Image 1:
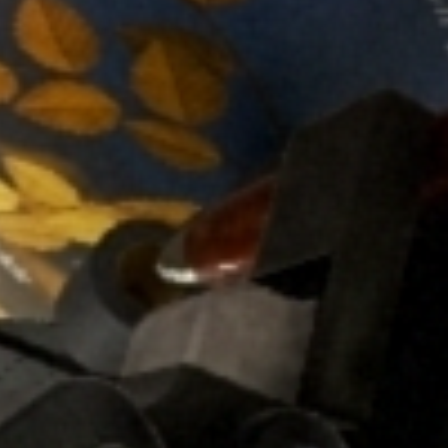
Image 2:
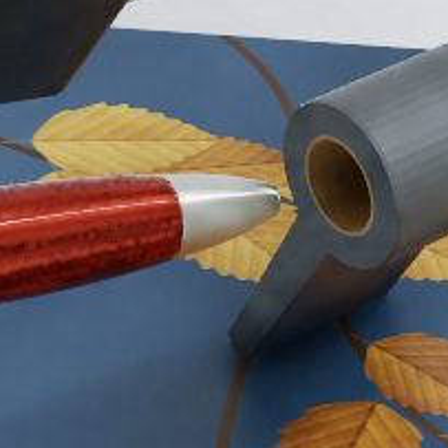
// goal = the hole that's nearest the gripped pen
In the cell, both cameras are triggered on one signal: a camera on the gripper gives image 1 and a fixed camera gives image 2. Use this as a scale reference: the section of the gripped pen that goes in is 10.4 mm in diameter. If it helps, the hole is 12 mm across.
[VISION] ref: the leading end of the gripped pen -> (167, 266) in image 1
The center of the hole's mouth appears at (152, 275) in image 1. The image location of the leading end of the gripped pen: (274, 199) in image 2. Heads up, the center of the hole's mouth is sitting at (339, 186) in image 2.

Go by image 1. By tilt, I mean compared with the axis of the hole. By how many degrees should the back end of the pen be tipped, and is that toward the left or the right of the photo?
7°, toward the left.
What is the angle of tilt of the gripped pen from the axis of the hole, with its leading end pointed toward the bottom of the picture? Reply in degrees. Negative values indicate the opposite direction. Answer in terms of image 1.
-10
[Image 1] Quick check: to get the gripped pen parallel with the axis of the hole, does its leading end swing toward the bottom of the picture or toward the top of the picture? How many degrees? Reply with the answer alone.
Down, 10 deg
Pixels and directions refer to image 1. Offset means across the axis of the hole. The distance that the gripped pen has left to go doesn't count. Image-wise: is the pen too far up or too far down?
Too far down
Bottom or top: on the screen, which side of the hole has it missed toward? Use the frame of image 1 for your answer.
bottom
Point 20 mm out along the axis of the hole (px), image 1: (194, 231)
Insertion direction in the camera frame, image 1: [-0.38, 0.44, 0.81]
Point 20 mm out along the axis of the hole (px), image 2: (208, 243)
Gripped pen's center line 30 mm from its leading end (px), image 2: (50, 237)
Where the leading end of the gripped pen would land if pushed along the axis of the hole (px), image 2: (341, 169)
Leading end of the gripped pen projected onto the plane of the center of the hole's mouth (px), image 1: (146, 287)
